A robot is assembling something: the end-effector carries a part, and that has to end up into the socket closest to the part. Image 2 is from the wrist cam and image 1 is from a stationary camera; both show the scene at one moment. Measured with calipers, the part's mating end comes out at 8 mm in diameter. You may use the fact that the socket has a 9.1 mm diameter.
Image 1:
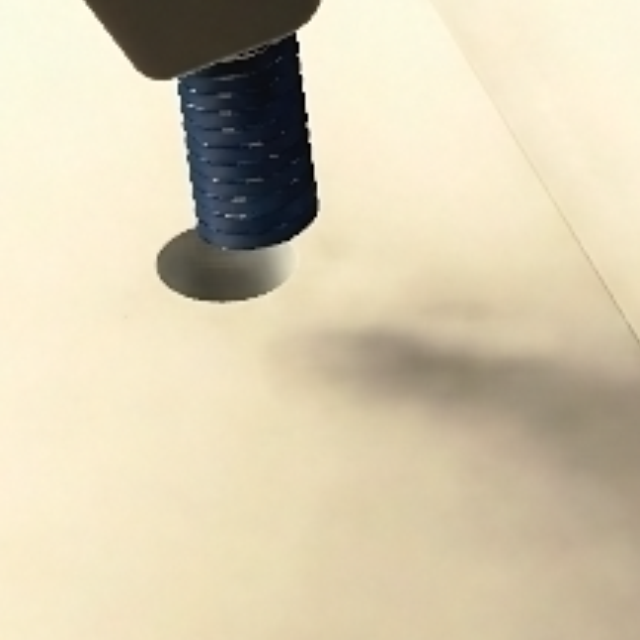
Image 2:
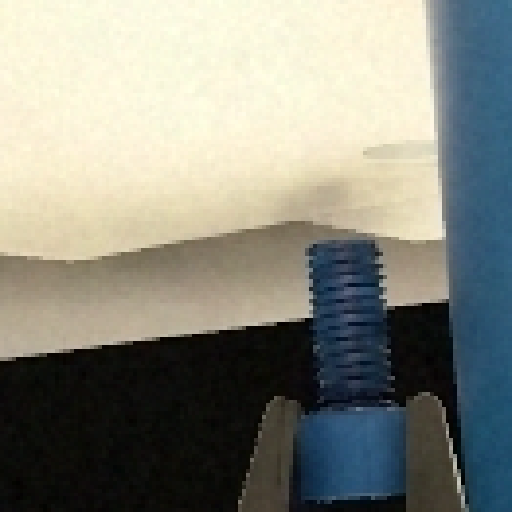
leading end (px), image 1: x=258, y=218
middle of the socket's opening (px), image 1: x=226, y=260
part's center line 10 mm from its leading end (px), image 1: x=240, y=86
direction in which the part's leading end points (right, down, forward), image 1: [0.13, 0.83, 0.54]
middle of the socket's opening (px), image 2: x=407, y=152
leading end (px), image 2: x=344, y=248
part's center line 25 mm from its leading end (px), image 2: x=363, y=495
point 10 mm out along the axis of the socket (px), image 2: x=415, y=247
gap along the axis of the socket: 9 mm
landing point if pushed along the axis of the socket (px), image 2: x=338, y=167
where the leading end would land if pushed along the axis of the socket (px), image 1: x=264, y=330

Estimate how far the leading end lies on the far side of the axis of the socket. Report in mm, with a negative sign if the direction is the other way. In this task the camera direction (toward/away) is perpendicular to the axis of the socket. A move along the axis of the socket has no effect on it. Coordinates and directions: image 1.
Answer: -8

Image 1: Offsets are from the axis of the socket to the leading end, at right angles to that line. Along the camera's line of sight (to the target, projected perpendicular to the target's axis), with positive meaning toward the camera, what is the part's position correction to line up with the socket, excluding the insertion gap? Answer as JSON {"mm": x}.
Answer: {"mm": -8}

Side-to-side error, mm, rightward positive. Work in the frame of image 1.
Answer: 2 mm

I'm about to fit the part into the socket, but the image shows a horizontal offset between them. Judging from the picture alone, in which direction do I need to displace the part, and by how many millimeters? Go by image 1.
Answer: Left, 2 mm.

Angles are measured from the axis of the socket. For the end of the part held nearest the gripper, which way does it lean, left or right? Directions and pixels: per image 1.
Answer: left

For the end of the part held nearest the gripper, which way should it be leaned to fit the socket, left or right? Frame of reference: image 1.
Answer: right

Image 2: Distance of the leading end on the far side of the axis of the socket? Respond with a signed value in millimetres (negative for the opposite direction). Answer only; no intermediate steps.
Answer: 5

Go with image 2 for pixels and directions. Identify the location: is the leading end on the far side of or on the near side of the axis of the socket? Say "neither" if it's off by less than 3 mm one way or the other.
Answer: far side
